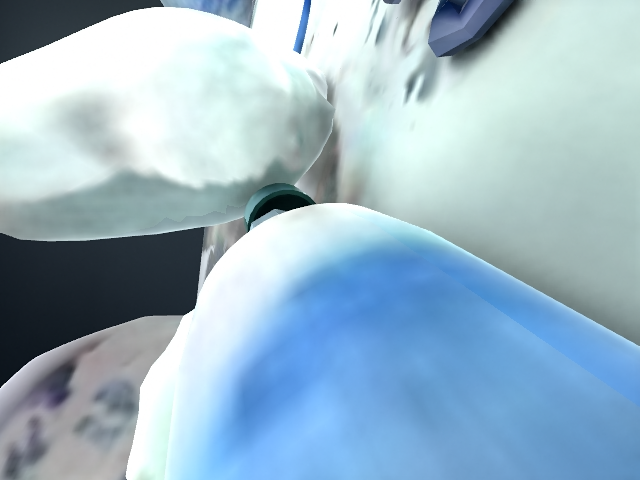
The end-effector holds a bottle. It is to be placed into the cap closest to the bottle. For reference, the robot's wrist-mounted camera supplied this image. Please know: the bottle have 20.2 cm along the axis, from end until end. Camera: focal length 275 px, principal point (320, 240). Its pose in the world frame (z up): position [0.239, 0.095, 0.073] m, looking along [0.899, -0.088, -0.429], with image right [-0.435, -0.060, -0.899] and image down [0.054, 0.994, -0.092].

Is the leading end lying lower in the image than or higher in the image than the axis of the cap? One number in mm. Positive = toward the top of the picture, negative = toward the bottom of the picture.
-4
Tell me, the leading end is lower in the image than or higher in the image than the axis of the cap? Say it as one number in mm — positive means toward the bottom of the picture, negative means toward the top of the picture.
4
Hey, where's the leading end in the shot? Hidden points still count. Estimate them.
(278, 239)
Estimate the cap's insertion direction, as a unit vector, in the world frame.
[0.90, -0.44, 0.00]
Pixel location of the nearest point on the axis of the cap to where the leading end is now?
(288, 229)
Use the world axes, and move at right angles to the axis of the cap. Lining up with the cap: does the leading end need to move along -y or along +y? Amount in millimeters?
5 mm -y
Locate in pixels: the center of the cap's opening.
(286, 227)
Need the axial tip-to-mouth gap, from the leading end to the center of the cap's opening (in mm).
3
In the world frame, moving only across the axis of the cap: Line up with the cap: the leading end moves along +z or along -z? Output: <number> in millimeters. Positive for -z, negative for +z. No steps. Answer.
3
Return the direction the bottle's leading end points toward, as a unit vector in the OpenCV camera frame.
[-0.35, -0.40, 0.85]
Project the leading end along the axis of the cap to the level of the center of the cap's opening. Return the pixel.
(277, 237)
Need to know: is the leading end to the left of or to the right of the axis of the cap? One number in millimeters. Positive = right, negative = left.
-4
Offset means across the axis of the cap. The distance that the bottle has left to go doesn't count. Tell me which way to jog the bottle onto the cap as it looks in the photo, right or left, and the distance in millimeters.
Right, 4 millimeters
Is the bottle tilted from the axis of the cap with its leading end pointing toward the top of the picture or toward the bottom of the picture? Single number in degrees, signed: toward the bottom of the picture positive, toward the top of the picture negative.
-0.6
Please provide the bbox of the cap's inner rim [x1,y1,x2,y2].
[252, 193, 318, 257]
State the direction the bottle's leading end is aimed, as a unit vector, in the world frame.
[0.89, -0.46, -0.01]
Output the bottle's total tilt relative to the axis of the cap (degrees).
1.1
